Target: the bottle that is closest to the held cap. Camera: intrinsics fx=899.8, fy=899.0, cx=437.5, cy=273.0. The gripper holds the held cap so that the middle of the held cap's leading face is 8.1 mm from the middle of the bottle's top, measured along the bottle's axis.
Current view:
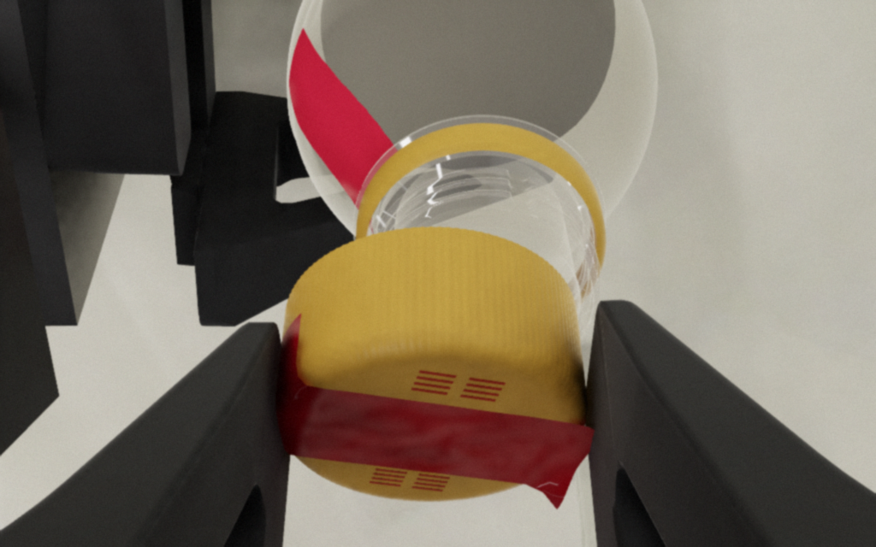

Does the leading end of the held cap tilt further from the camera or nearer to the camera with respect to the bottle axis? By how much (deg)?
Nearer, 14 deg

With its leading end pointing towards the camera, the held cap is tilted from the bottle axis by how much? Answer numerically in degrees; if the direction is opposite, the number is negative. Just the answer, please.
14

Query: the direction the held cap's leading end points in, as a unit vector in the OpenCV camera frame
[-0.01, -0.76, 0.65]

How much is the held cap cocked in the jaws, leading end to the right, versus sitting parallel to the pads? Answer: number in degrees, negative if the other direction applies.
0

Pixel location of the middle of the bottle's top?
(484,311)

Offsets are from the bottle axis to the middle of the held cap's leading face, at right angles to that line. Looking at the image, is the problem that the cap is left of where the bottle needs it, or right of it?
It's left of it.

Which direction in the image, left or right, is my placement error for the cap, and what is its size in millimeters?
Left, 6 mm

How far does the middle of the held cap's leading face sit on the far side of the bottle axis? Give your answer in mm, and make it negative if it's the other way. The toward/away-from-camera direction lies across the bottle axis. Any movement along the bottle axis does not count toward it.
-4

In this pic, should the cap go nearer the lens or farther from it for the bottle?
Farther

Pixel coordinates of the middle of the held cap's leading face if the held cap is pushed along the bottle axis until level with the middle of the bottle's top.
(432,280)

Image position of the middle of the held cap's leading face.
(431,326)

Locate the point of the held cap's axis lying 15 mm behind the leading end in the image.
(432,456)
